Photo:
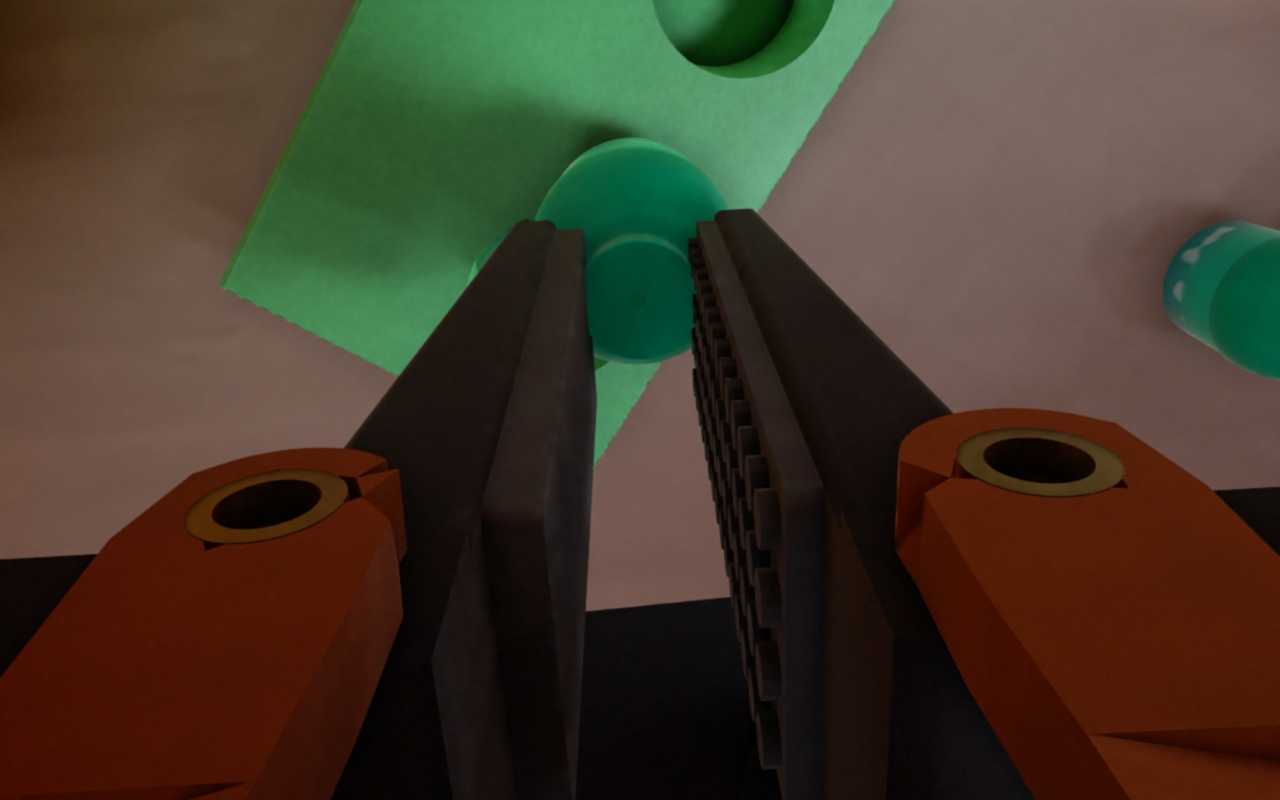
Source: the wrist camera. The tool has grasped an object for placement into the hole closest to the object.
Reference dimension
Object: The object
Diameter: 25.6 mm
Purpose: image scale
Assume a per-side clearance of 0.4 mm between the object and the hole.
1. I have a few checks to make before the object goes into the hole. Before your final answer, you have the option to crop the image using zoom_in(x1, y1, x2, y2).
zoom_in(330, 0, 1020, 690)
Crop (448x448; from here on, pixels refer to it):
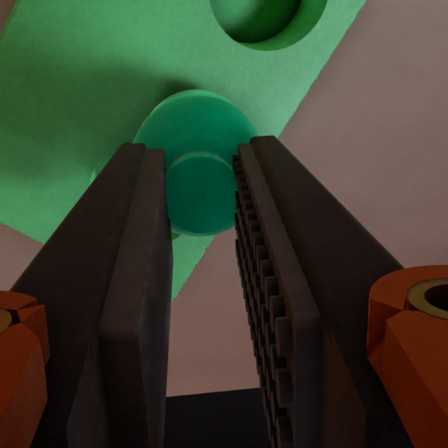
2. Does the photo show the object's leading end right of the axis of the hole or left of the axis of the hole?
right
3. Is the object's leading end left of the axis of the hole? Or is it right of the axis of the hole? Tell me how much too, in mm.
right, 11 mm
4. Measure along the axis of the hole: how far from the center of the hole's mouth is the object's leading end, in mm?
10 mm
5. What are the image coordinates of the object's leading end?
(196, 145)
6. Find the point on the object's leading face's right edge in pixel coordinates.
(250, 144)
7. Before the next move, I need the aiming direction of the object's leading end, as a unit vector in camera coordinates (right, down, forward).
[-0.03, -0.36, 0.93]
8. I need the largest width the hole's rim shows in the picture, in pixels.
112 px
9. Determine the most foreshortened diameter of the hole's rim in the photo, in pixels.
107 px
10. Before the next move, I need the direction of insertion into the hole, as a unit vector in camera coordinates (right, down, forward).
[-0.09, -0.37, 0.92]
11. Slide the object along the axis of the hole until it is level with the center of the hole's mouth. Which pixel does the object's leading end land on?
(192, 135)
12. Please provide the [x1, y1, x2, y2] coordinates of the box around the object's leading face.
[141, 88, 250, 197]
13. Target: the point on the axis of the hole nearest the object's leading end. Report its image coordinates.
(145, 208)
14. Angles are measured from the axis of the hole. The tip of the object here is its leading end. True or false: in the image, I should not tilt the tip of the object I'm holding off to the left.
False
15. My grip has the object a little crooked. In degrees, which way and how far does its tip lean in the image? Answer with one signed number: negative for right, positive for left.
-4°
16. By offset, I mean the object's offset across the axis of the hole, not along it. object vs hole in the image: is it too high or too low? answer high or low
high
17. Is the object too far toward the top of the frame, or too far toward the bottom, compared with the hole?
Too far toward the top
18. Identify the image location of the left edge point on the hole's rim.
(88, 196)
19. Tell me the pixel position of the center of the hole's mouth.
(145, 195)
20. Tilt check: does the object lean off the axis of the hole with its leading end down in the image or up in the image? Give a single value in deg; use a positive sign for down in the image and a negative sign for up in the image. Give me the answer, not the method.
1
